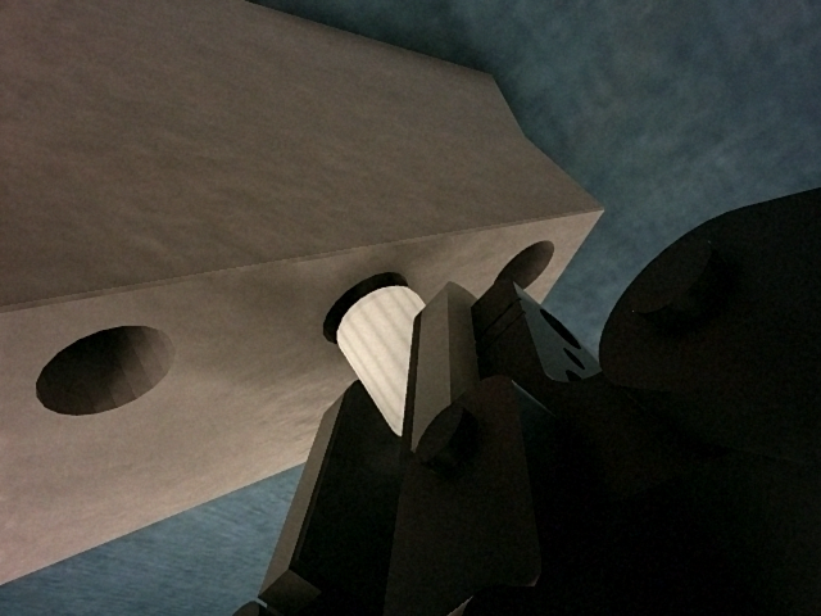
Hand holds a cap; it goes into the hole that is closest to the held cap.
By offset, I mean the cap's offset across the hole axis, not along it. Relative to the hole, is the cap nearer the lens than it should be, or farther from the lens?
Farther
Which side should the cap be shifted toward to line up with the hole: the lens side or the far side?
the lens side
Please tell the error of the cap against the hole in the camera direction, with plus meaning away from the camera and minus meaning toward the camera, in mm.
+1.6 mm
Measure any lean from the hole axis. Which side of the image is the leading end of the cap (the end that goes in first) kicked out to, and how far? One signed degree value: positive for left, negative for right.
-2°
